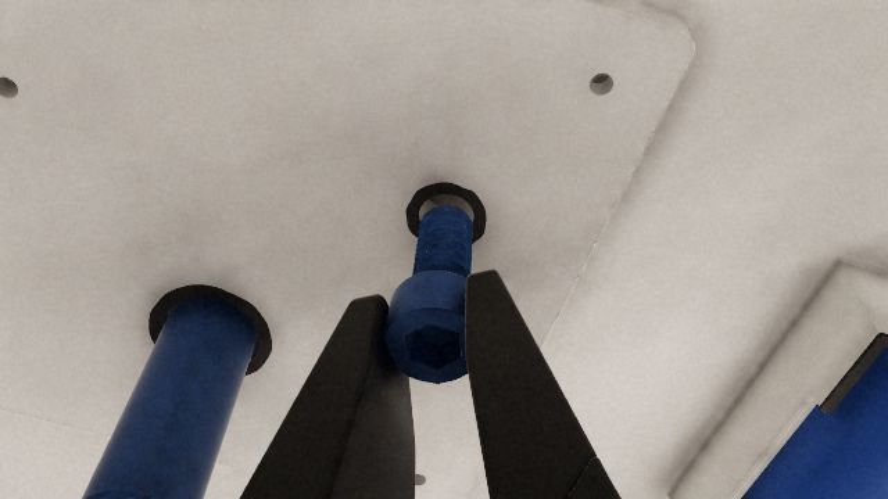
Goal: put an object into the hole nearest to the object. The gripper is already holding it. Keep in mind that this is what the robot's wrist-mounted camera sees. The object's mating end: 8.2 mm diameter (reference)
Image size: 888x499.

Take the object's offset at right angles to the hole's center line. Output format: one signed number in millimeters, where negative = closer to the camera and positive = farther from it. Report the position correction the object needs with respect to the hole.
2
